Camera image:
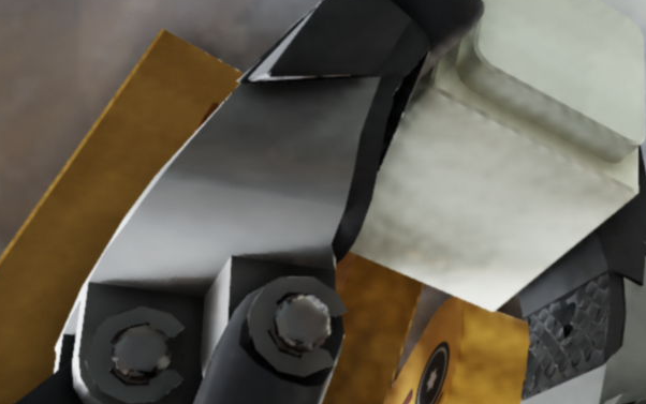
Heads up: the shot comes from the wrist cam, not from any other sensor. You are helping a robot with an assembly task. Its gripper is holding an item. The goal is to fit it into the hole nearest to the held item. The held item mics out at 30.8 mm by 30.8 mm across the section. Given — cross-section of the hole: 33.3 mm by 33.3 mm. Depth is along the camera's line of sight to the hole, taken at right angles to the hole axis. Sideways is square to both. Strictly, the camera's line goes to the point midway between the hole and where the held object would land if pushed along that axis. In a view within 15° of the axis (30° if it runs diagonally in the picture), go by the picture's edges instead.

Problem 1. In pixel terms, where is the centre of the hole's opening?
(263, 223)
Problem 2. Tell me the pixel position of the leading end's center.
(424, 199)
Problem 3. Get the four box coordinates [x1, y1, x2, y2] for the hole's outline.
[115, 100, 381, 354]
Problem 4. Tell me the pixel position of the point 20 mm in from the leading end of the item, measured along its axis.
(487, 130)
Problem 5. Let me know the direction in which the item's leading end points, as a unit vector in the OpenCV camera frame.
[-0.53, 0.55, 0.64]
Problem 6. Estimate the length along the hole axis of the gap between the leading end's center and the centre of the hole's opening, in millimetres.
18.6
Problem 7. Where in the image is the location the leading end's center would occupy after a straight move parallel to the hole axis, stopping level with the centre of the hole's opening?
(376, 239)
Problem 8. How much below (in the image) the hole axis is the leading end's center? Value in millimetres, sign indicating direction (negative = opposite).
15.7
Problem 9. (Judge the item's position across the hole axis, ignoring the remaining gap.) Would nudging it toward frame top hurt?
No
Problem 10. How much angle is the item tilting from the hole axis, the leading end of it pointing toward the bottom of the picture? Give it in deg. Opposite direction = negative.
5
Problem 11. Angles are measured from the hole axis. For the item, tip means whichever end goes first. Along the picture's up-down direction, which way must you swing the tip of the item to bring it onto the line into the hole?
Upward
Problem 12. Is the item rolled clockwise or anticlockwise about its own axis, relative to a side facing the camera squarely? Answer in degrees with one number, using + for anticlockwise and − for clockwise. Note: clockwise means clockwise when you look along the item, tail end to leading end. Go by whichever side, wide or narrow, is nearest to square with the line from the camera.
22
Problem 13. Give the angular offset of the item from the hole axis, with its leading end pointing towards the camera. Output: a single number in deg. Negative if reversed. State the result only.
6
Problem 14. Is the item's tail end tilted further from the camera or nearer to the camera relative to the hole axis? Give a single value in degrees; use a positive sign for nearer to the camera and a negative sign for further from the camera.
-6
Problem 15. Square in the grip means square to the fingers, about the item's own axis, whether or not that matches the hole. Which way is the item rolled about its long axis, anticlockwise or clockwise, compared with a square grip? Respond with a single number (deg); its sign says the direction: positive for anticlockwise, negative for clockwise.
-9
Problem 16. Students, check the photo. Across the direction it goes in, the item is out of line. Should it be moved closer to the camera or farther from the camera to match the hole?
Closer
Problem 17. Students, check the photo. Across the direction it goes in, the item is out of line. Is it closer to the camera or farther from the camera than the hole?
Farther
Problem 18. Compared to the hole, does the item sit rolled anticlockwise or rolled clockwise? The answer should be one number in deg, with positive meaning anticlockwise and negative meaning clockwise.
3
